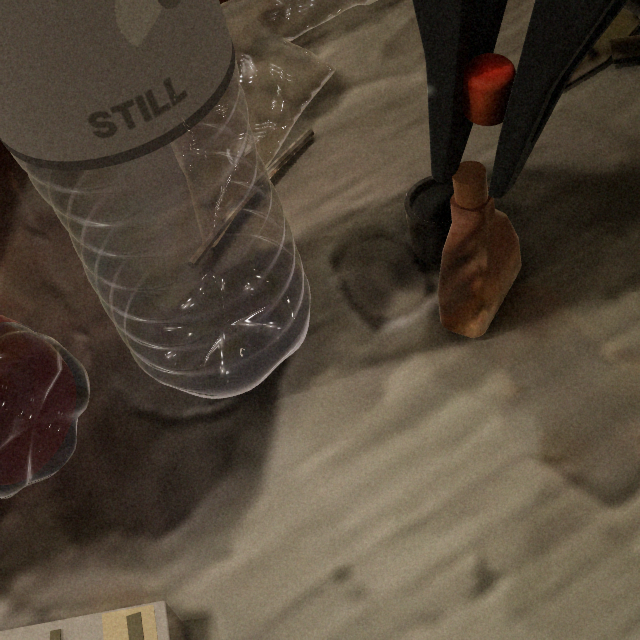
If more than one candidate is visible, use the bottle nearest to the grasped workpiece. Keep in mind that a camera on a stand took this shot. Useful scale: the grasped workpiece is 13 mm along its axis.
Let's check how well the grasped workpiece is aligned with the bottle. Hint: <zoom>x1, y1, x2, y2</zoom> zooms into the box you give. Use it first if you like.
<zoom>380, 20, 630, 270</zoom>
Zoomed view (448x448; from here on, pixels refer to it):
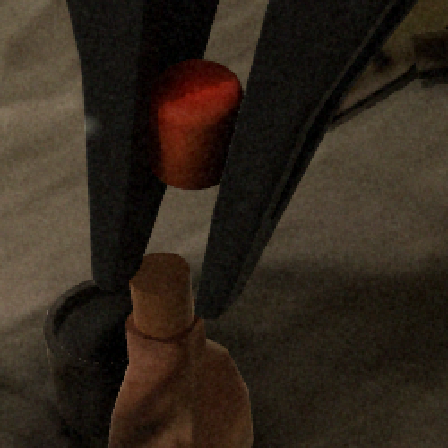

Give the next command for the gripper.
Swing the grasped workpiece's top 5° left and 8° farther from the camera, pivoting on its lower end. Shift the grasped workpiece 6 mm left and 8 mm farther from the camera. Then push it straight on.
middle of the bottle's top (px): [159, 273]
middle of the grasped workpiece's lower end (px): [193, 159]
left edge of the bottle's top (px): [128, 276]
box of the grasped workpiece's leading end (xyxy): [146, 125, 240, 194]
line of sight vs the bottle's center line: 46°
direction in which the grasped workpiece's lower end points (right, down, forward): [0.11, 0.50, 0.86]
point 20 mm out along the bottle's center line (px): [149, 172]
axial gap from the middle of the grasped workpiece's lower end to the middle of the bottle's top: 28 mm
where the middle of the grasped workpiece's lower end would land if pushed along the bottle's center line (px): [204, 307]
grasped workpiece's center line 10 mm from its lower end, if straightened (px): [188, 100]
